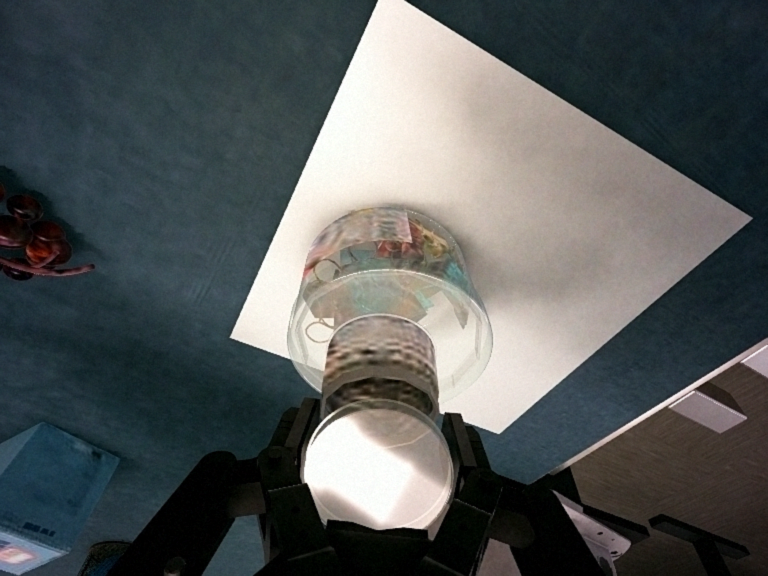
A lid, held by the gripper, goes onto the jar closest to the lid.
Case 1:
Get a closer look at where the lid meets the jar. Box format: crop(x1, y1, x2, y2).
crop(280, 270, 570, 560)
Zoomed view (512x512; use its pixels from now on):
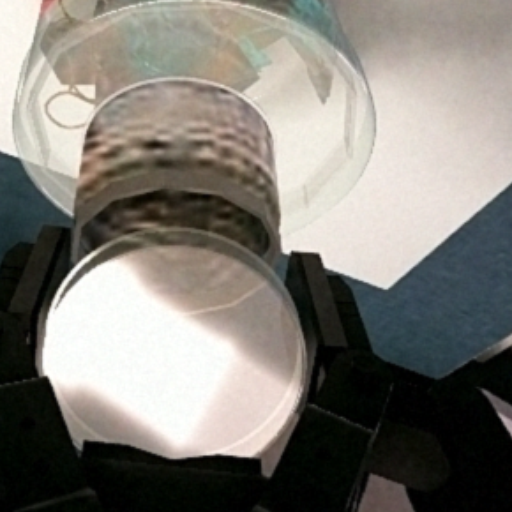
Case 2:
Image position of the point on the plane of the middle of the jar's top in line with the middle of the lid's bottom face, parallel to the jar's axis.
(175, 261)
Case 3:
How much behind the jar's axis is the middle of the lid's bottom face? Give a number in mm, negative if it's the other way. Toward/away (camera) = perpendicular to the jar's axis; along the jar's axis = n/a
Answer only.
2.7
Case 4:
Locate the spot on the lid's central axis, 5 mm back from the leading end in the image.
(172, 360)
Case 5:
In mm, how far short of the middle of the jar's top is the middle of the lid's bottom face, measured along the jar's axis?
23.1 mm
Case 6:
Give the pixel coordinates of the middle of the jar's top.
(175, 255)
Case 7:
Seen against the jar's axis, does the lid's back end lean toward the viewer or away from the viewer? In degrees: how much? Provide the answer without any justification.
27.0° toward
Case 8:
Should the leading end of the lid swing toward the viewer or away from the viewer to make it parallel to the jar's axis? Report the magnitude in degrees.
27.0° toward
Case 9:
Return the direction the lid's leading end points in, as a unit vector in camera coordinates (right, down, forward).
[0.00, -0.19, 0.98]
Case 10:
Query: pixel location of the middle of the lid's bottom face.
(173, 347)
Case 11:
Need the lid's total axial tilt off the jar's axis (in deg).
27.0
